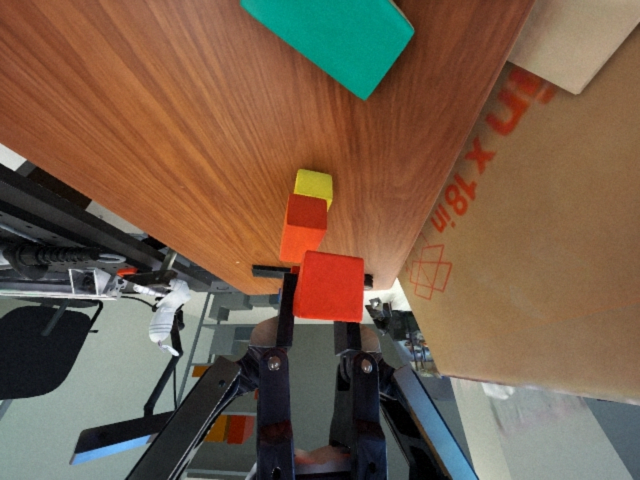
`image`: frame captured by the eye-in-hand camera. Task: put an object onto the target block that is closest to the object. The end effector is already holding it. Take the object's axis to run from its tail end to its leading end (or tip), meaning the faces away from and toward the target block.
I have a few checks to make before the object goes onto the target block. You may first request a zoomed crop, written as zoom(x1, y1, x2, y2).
zoom(240, 50, 500, 310)
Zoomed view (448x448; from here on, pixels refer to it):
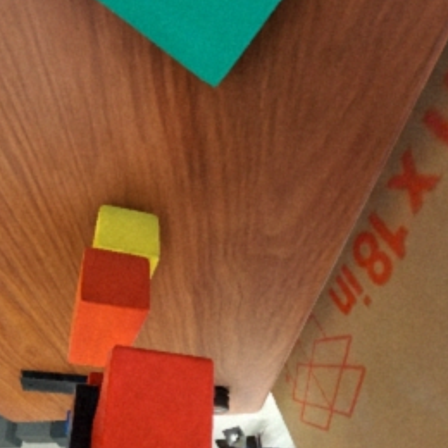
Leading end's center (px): [139, 367]
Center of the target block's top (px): [103, 341]
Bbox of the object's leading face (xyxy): [87, 343, 216, 382]
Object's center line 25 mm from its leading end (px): [132, 443]
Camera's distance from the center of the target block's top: 16.6 cm
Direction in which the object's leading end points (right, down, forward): [0.08, -0.95, 0.29]
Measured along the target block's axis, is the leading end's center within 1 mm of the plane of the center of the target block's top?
No
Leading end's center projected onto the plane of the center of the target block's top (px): [139, 301]
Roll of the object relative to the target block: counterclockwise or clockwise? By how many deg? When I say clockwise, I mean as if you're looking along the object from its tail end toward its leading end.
0°
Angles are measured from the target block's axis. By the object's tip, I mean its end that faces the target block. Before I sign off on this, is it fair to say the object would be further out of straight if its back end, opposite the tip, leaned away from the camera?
Yes
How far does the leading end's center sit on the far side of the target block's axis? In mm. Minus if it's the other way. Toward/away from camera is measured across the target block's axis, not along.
-33.9
